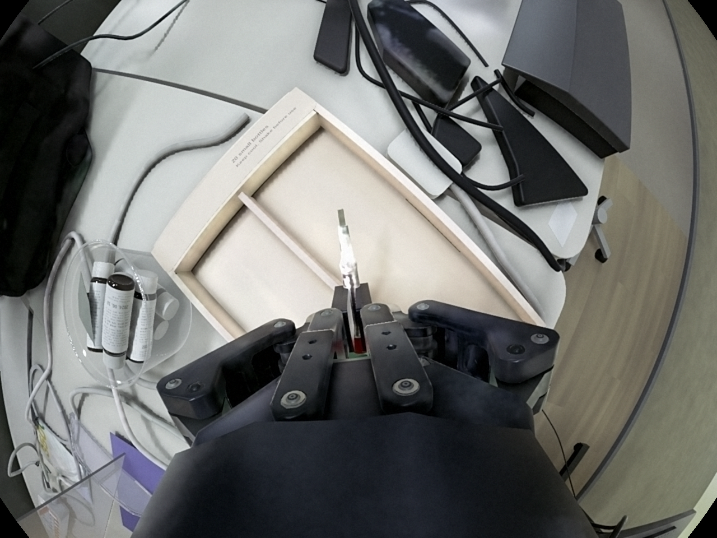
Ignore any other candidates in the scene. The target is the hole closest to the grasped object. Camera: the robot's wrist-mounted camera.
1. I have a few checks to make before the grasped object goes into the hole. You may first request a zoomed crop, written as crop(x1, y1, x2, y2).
crop(310, 260, 440, 390)
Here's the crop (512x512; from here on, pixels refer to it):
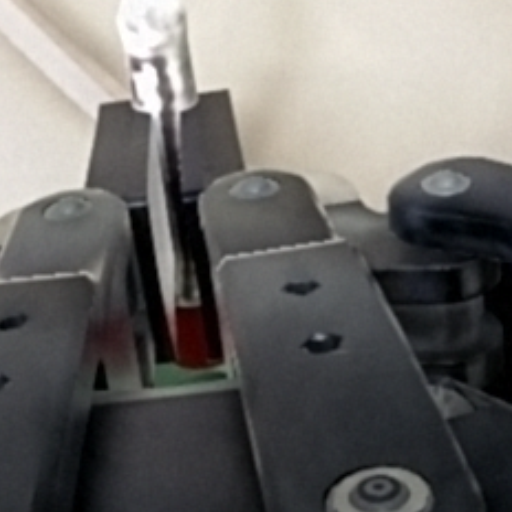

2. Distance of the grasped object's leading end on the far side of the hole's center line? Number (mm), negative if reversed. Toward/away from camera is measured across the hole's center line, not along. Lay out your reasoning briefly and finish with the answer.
Leading end at (204, 356), hole at (209, 394)
Gap along the axis ≈ 9.3 mm
Pushed straight in, it lands at (212, 406)
Its miss has a component of 12.2 px nearer to the camera
Scale that way ≈ 3.65 px/mm
Offset = 12.2 / 3.65 = 3.3 mm
Answer: -3.3

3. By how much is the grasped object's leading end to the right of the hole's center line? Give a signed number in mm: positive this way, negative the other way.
0.1
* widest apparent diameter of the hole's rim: 85 px
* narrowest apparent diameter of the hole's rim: 47 px
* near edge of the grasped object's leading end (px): (207, 377)
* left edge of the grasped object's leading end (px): (165, 362)
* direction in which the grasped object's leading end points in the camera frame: [0.13, 0.95, 0.28]
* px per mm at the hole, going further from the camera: 3.6
